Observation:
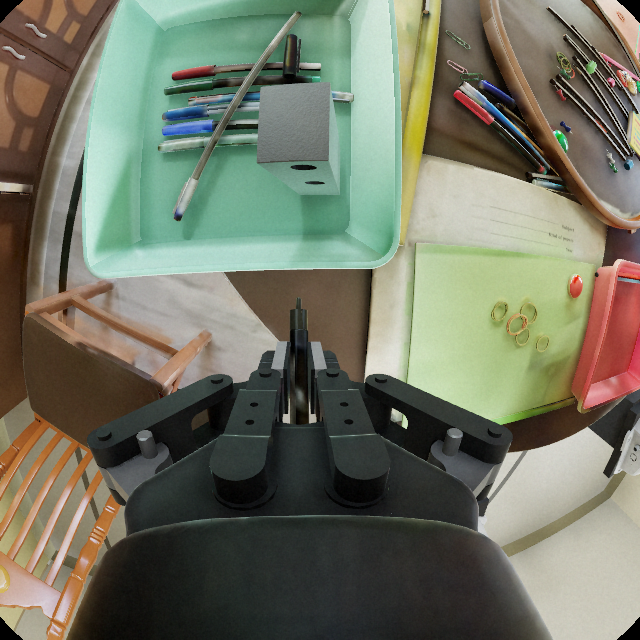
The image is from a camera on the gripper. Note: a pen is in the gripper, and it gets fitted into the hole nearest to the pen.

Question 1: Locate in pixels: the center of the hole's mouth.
[303, 167]
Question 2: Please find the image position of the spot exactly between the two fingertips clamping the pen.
[298, 364]
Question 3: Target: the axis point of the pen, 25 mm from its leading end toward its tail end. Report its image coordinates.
[298, 343]
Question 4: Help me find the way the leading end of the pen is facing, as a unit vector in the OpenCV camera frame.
[-0.01, -0.99, 0.15]
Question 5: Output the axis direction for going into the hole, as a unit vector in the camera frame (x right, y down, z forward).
[0.02, -0.96, -0.28]
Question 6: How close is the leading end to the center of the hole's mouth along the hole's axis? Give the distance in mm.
68.3 mm
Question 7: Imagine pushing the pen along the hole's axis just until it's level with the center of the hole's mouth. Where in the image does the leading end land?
[300, 169]
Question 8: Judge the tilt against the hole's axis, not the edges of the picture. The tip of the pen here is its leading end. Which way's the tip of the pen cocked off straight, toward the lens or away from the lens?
Away
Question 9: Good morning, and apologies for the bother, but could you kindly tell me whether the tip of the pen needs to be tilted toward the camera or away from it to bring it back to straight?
Toward
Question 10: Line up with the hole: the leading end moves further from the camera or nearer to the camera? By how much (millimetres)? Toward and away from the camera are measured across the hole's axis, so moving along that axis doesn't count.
Can't tell exactly from this view: somewhere between 12.0 mm nearer and 2.0 mm nearer. A closer look or another angle would help.
